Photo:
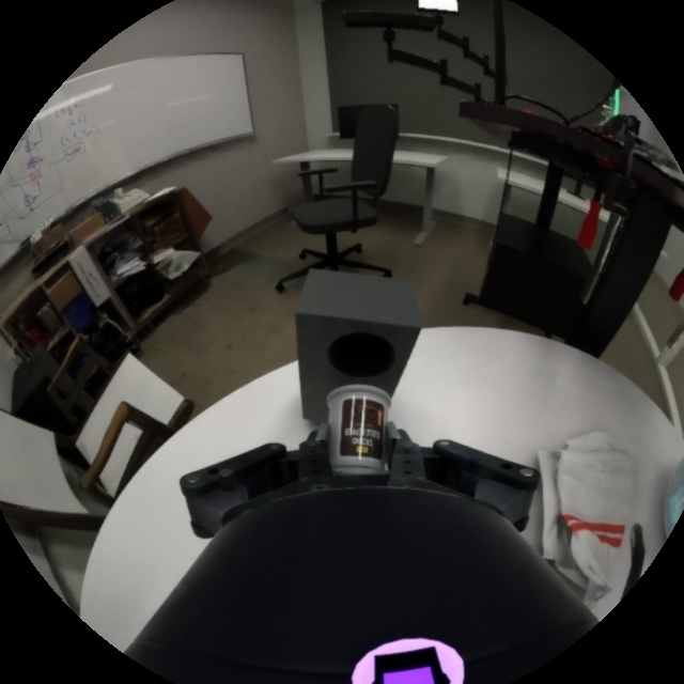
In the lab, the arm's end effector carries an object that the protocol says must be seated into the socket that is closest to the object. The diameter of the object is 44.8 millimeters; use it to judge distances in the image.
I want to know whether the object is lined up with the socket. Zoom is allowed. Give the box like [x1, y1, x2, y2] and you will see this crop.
[270, 310, 470, 510]
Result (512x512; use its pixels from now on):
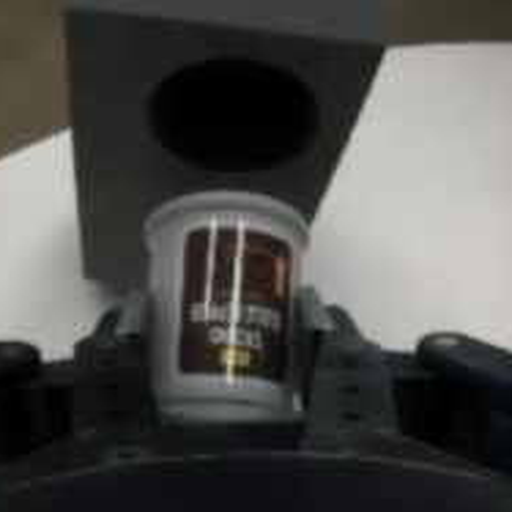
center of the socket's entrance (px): (232, 120)
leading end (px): (227, 231)
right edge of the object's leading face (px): (309, 234)
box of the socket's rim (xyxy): [146, 58, 319, 172]
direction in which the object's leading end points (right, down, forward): [0.08, -0.76, 0.64]
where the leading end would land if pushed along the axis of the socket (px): (230, 176)
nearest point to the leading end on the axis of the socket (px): (230, 179)
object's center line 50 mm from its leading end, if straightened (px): (217, 409)
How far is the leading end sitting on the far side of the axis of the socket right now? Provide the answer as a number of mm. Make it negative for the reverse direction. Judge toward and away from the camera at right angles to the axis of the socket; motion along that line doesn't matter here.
24.6
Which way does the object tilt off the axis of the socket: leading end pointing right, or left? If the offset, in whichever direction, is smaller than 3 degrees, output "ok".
ok
